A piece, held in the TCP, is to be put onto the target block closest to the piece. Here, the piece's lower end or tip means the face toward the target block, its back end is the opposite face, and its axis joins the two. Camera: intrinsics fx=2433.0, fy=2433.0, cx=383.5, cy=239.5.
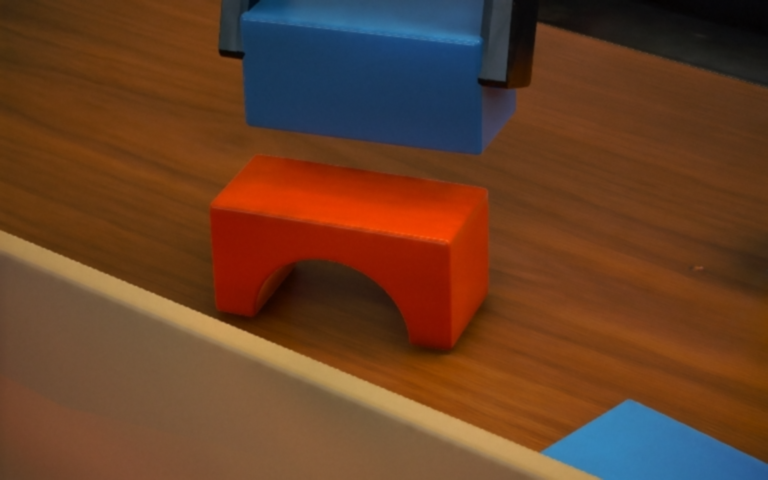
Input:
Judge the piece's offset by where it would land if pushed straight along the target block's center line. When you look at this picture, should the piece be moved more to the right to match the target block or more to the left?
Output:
left
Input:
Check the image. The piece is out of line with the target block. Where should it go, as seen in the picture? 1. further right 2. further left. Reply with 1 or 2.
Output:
2
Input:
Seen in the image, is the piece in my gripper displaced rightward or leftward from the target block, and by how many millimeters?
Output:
Rightward, 7.8 mm
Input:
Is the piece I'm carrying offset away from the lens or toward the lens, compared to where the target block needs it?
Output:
It's offset away from the lens.
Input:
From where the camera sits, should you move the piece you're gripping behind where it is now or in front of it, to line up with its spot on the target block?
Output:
In front
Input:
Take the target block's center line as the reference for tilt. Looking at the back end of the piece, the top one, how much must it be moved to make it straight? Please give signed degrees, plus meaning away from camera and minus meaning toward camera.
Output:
-2°
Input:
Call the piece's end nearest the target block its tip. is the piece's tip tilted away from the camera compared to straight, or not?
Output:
no
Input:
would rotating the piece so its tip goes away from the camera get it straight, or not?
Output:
yes
